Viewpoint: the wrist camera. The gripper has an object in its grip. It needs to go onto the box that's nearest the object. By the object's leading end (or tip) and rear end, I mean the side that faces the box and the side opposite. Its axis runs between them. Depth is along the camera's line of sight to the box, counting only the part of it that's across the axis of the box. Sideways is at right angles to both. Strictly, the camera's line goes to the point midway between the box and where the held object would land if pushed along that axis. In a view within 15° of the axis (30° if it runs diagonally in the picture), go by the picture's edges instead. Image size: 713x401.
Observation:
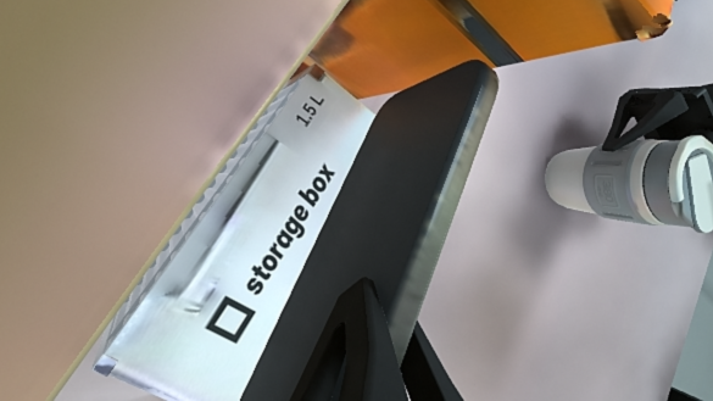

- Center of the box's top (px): (283, 240)
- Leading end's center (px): (318, 255)
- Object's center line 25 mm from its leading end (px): (343, 259)
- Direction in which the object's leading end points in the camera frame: [-0.49, 0.16, 0.86]
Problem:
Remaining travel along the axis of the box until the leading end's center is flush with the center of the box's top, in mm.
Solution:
Hard to tell at this size: probably 74 to 103 mm. A closer look would help.
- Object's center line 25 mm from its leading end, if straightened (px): (339, 267)
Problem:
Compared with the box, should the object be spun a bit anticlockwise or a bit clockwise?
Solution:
clockwise
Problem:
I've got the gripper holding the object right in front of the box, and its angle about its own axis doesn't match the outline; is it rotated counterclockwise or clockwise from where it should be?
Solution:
It's rotated 5° counterclockwise from where it should be.
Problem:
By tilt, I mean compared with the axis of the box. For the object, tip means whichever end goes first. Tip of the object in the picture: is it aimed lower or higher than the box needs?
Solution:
lower
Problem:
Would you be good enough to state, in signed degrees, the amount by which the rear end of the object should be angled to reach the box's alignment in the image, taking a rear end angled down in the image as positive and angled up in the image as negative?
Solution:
+7°
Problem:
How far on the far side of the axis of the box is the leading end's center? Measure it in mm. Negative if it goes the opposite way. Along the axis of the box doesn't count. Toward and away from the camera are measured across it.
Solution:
-8.9
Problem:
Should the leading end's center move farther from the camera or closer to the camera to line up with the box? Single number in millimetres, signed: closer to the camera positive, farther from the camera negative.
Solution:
-8.9
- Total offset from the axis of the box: 9.3 mm
